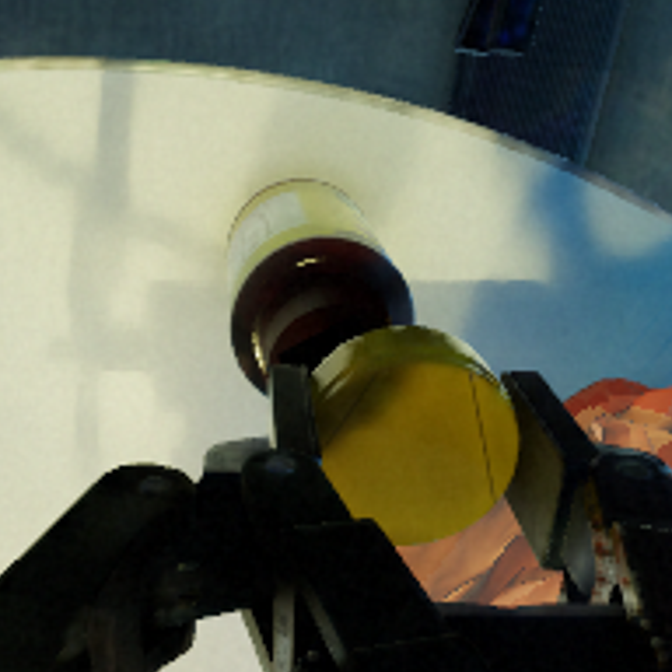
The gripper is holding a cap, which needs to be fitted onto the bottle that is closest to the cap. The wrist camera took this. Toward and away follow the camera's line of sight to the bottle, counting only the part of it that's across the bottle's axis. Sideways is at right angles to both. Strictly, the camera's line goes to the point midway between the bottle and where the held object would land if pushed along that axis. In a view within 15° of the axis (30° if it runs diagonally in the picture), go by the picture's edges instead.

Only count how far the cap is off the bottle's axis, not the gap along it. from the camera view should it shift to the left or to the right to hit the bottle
to the left
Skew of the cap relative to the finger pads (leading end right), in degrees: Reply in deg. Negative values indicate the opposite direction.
-1
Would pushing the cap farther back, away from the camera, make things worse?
No
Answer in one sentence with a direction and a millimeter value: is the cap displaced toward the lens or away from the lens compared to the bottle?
It is displaced 2.2 mm toward the lens.
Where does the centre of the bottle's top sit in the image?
[335, 370]
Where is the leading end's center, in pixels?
[397, 419]
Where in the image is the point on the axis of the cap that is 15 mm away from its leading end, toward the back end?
[412, 458]
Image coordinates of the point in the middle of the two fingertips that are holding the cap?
[396, 412]
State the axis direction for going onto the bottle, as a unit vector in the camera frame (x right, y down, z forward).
[-0.05, -0.45, 0.89]
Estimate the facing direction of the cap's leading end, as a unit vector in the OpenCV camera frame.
[-0.04, -0.47, 0.88]
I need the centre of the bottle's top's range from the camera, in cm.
20.5 cm
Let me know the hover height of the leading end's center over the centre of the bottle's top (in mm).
36.4 mm
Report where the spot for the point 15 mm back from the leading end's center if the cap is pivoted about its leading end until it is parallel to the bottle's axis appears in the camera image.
[413, 456]
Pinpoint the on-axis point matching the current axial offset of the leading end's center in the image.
[358, 443]
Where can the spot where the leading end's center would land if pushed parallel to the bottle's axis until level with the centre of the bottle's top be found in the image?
[368, 349]
